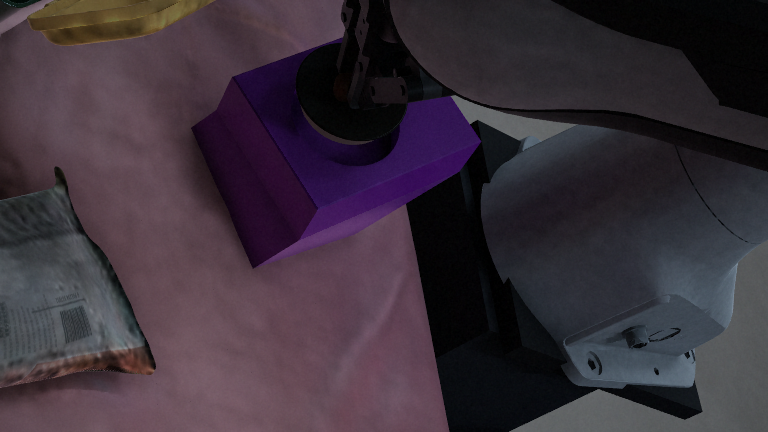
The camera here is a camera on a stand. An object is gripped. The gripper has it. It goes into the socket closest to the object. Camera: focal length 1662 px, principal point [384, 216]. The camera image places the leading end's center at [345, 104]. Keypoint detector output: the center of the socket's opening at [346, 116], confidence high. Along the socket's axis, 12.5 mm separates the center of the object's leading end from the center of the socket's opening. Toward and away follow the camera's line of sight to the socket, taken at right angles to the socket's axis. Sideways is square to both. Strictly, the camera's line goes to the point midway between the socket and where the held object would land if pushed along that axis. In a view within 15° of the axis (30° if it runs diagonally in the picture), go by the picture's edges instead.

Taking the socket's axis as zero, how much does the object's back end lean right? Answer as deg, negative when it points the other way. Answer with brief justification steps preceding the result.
Leading end at [345, 104]
10 mm back along its center line: [350, 94]
If it were straight, that would be at [351, 94]
The difference has a component of 1.0 px left
At about 1.93 px/mm, that's 1.0 / 1.93 = 0.5 mm
Its back end leans asin(0.5 / 10) = 3° that way, so its leading end points right
Answer: -3
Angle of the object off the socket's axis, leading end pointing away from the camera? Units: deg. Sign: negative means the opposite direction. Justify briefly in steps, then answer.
Leading end at [345, 104]
10 mm back along its center line: [350, 94]
If it were straight, that would be at [351, 94]
The difference has a component of 0.6 px towards the camera
At about 1.51 px/mm, that's 0.6 / 1.51 = 0.4 mm
Its back end leans asin(0.4 / 10) = 2° that way, so its leading end points away from the camera
Answer: +2
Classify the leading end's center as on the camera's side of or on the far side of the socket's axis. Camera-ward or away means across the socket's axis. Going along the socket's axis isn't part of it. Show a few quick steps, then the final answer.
Leading end at [345, 104], socket at [346, 116]
Gap along the axis ≈ 12.5 mm
Pushed straight in, it lands at [338, 117]
Its miss has a component of 4.2 px towards the camera
Scale that way ≈ 1.49 px/mm
Offset = 4.2 / 1.49 = 2.8 mm
Answer: Camera's side
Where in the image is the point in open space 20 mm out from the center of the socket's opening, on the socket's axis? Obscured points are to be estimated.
[358, 96]
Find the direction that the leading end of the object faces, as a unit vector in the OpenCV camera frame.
[-0.27, 0.48, 0.84]
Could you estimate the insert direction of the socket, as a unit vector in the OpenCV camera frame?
[-0.33, 0.48, 0.81]
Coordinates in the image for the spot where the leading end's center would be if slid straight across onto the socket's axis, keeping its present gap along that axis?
[353, 104]
